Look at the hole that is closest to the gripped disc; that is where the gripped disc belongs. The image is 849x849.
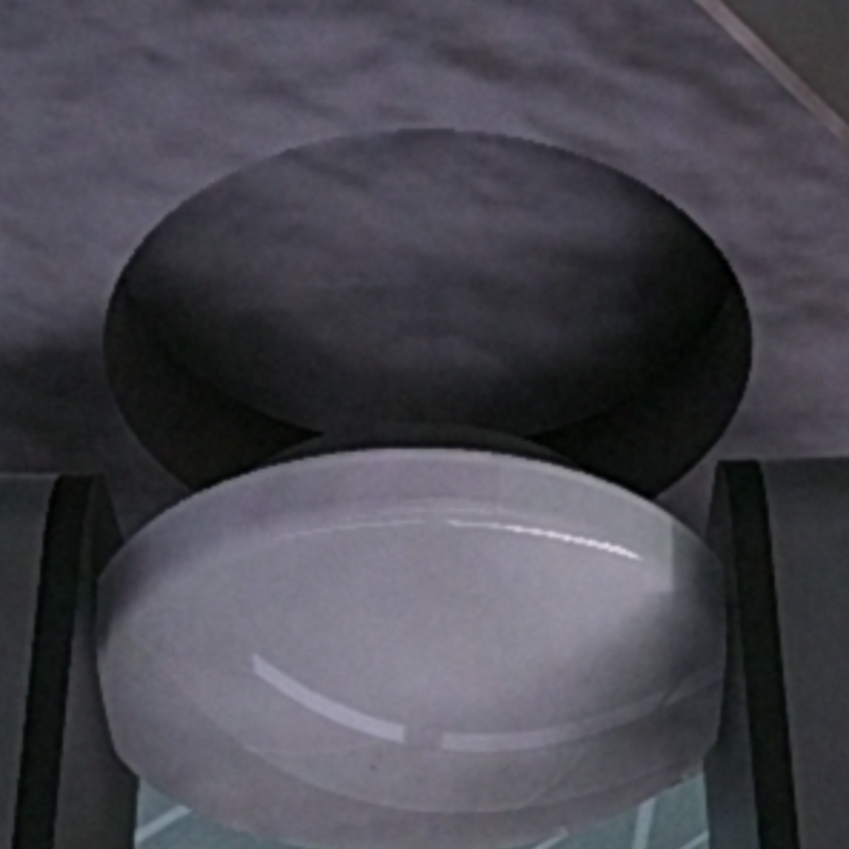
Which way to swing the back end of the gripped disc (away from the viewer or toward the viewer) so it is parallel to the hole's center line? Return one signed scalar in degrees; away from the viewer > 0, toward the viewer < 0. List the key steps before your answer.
Leading end at (417, 546)
10 mm back along its center line: (415, 737)
If it were straight, that would be at (414, 731)
The difference has a component of 6.3 px away from the viewer
At about 12.78 px/mm, that's 6.3 / 12.78 = 0.5 mm
Its back end leans asin(0.5 / 10) = 3° that way, so its leading end points toward the viewer
Answer: -3

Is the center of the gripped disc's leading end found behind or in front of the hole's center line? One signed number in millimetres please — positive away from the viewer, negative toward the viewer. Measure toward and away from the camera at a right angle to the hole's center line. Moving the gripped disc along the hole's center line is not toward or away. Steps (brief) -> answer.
Leading end at (417, 546), hole at (430, 361)
Gap along the axis ≈ 6.3 mm
Pushed straight in, it lands at (419, 440)
Its miss has a component of 79.0 px away from the viewer
Scale that way ≈ 13.62 px/mm
Offset = 79.0 / 13.62 = 5.8 mm
Answer: 5.8

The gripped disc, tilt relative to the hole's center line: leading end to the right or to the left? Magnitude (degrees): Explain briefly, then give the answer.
Leading end at (417, 546)
10 mm back along its center line: (415, 737)
If it were straight, that would be at (414, 731)
The difference has a component of 1.0 px to the right
At about 22.87 px/mm, that's 1.0 / 22.87 = 0.0 mm
Its back end leans asin(0.0 / 10) = 0° that way
Answer: 0°

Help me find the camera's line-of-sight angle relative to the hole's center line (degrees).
49

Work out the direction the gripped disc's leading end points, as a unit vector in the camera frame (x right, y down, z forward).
[-0.04, -0.72, 0.69]
